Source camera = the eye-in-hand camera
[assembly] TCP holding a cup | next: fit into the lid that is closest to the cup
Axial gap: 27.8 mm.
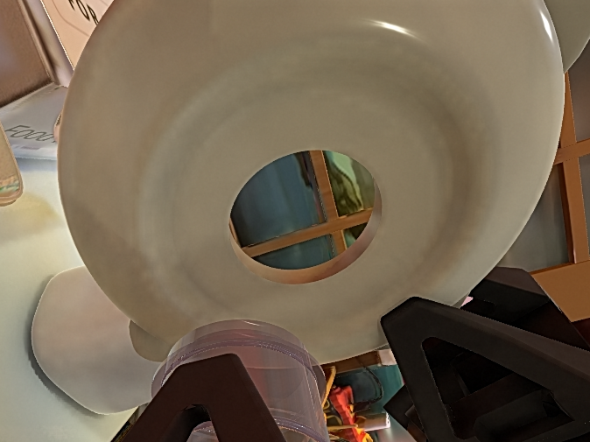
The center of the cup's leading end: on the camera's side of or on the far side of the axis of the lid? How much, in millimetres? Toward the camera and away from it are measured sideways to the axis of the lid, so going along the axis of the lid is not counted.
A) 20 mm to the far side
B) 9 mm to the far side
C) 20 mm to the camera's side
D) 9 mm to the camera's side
A
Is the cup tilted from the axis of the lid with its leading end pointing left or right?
right
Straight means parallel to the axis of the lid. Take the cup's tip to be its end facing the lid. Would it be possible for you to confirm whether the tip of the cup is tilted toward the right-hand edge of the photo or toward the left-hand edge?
It is tilted toward the right-hand edge.
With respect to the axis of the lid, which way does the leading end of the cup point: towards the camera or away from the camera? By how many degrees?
0.6 degrees away
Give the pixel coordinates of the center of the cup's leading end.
[238, 370]
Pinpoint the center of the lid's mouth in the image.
[308, 237]
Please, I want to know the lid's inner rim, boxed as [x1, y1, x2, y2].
[145, 51, 479, 344]
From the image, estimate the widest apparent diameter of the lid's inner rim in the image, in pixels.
344
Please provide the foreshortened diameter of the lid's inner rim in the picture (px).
279
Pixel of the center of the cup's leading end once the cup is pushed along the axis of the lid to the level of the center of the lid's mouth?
[233, 302]
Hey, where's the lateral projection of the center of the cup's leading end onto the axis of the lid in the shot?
[327, 305]
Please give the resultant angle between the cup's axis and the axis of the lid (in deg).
1.8
